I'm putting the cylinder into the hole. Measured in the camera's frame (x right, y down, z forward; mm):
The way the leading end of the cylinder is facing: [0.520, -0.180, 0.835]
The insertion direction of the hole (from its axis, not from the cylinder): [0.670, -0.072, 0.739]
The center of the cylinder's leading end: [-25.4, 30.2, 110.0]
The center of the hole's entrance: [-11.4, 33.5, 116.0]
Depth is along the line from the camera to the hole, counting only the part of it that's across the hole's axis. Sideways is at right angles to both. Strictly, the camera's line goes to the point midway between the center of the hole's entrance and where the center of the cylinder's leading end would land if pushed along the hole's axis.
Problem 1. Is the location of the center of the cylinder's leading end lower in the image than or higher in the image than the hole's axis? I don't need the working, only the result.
Higher

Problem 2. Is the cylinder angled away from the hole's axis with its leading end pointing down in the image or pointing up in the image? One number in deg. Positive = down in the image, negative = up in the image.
-10

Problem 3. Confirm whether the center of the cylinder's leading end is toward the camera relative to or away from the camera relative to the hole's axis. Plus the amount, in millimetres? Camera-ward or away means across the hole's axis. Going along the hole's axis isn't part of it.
4.3 mm away

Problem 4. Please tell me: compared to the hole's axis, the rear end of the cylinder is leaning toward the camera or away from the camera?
Toward
